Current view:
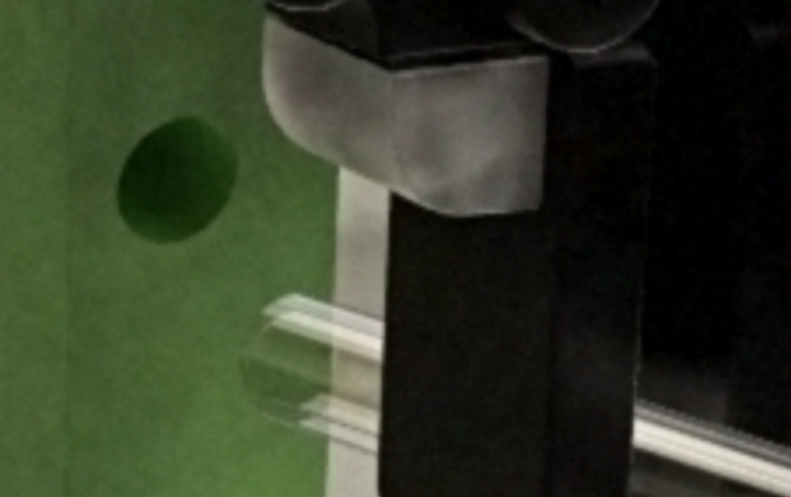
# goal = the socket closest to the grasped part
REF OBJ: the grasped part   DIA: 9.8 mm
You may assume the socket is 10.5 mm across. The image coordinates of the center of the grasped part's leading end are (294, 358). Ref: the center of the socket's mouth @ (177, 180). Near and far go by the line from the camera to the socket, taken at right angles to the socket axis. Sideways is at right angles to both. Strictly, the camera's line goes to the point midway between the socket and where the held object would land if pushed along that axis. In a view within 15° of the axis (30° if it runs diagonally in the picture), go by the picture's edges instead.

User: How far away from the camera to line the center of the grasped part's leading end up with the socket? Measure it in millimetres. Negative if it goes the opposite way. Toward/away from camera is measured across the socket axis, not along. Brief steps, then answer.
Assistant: Leading end at (294, 358), socket at (177, 180)
Gap along the axis ≈ 15.2 mm
Pushed straight in, it lands at (196, 274)
Its miss has a component of 74.4 px away from the camera
Scale that way ≈ 10.14 px/mm
Offset = 74.4 / 10.14 = 7.3 mm
=> -7.3

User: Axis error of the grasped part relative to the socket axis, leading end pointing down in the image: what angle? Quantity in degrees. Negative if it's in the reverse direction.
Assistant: 11

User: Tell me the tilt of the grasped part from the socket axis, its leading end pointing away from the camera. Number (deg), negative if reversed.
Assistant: 11

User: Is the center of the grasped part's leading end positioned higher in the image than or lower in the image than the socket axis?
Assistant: lower
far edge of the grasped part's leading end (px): (339, 392)
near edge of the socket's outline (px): (136, 145)
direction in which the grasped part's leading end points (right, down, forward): [-0.49, -0.22, 0.84]
